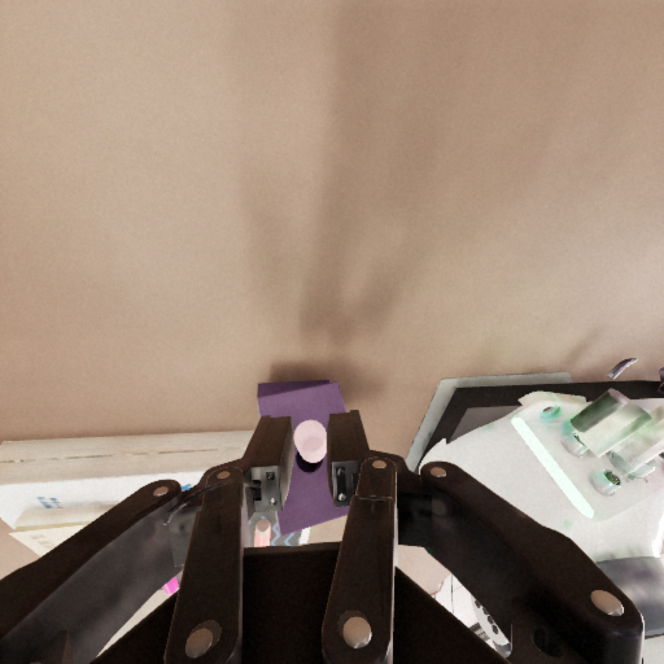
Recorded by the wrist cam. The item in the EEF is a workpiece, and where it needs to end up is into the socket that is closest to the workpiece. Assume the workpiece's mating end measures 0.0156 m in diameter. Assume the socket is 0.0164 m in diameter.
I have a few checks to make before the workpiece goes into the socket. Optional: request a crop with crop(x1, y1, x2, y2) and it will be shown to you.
crop(250, 400, 380, 530)
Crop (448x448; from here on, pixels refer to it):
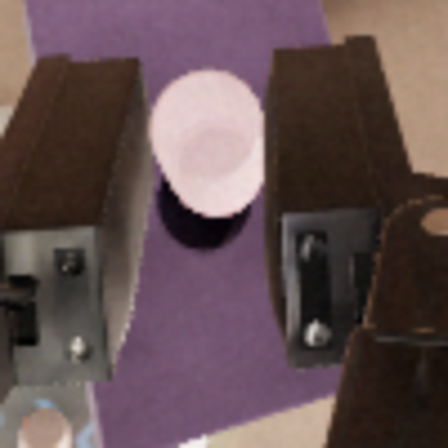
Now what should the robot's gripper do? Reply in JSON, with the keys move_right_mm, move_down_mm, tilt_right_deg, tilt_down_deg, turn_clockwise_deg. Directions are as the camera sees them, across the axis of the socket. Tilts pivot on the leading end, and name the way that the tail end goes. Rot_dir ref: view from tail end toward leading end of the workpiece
{"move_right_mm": 1.0, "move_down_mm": 3.1, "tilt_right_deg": 12, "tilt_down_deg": 2, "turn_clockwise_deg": 0}
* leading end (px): (217, 165)
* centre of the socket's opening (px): (204, 200)
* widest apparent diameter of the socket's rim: 99 px
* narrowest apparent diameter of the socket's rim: 92 px
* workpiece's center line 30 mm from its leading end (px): (207, 128)
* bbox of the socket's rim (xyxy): [158, 152, 250, 250]
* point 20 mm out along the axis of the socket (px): (223, 186)
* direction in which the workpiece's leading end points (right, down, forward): [0.00, 0.48, 0.88]
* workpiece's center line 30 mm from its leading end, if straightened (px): (251, 135)
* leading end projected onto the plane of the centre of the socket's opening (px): (199, 181)
